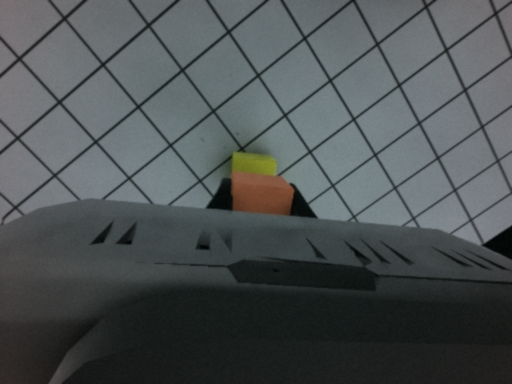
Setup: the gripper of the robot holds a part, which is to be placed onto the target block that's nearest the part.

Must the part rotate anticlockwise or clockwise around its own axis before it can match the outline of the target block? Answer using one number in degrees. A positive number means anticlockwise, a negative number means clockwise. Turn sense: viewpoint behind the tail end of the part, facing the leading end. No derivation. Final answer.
1
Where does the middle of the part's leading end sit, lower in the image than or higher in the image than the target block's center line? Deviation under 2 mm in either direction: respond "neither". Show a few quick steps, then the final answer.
Leading end at (254, 197), target block at (252, 181)
Gap along the axis ≈ 26.0 mm
Pushed straight on, it lands at (251, 187)
Its miss has a component of 6.6 px toward the bottom of the picture
Scale that way ≈ 1.26 px/mm
Offset = 6.6 / 1.26 = 5.2 mm
Answer: lower
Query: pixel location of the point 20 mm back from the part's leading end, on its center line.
(257, 206)
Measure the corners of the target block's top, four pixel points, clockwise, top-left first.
(232, 156), (277, 161), (271, 204), (228, 201)
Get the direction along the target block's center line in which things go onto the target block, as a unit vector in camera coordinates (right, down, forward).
[-0.08, -0.26, 0.96]
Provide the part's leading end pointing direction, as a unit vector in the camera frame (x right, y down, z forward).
[-0.11, -0.27, 0.96]
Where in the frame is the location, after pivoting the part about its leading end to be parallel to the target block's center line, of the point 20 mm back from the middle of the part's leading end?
(256, 206)
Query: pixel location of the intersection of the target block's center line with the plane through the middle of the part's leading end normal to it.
(255, 190)
